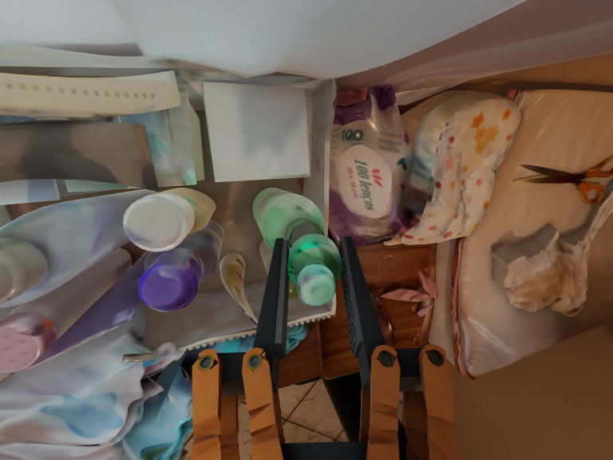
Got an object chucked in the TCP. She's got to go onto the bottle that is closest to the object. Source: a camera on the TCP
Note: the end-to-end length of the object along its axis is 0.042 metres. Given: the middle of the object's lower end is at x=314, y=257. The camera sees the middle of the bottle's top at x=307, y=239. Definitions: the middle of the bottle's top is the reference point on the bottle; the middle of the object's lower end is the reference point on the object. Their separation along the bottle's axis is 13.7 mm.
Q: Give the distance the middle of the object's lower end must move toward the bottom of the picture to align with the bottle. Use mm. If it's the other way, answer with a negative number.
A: -9
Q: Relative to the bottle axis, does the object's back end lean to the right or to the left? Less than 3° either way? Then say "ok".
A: Left
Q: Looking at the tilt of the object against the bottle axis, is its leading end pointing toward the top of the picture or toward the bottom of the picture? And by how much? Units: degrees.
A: Up, 3°
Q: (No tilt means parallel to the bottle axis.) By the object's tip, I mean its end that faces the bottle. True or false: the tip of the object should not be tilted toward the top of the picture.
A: True
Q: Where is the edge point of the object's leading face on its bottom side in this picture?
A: x=313, y=280
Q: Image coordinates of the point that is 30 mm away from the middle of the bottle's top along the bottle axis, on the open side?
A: x=321, y=252
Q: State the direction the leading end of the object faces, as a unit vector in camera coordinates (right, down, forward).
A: [0.00, -0.29, 0.96]
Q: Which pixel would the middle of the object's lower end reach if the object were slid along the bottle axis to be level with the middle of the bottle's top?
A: x=308, y=251
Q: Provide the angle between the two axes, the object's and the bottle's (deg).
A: 17°
